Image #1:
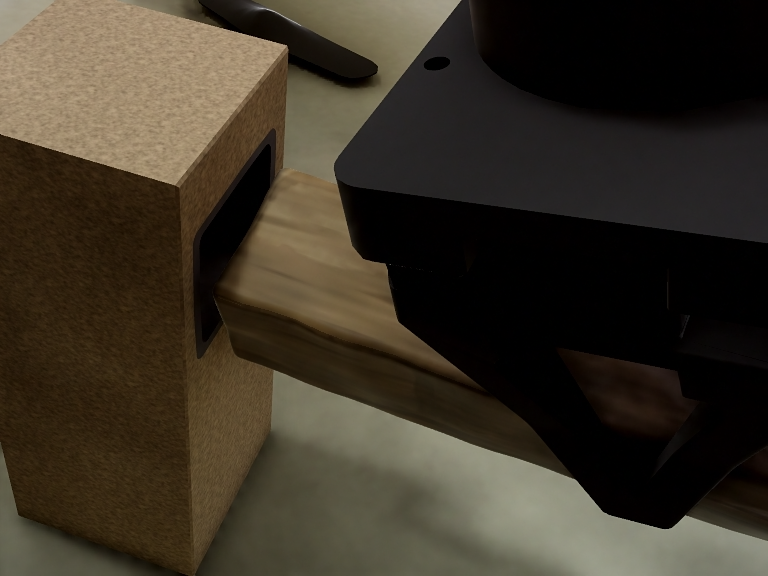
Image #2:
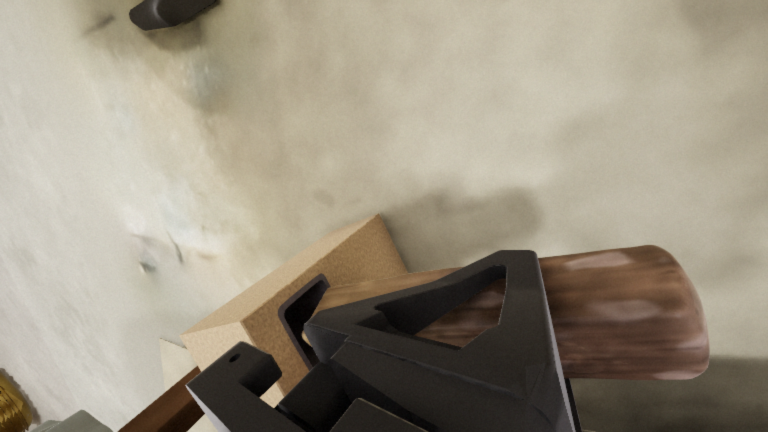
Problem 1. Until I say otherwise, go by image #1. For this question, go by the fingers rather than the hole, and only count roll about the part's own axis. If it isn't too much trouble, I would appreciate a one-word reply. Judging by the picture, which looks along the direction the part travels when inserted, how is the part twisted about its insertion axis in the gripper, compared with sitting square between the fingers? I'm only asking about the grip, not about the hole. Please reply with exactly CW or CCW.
CCW

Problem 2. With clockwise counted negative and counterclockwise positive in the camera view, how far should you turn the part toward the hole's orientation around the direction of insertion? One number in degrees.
-18°

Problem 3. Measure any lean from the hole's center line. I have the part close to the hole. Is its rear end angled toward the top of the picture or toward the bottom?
Bottom

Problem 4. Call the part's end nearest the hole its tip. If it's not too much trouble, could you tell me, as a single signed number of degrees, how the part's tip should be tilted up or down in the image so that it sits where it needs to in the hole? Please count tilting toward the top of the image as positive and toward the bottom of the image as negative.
-2°

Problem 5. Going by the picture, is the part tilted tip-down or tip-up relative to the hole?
tip-up

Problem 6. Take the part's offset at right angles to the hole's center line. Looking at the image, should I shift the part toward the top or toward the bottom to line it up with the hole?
Shift it toward the top of the image.

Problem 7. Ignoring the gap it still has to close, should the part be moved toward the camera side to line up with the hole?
No

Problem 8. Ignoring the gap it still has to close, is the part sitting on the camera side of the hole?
Yes

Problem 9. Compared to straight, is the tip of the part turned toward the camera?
No
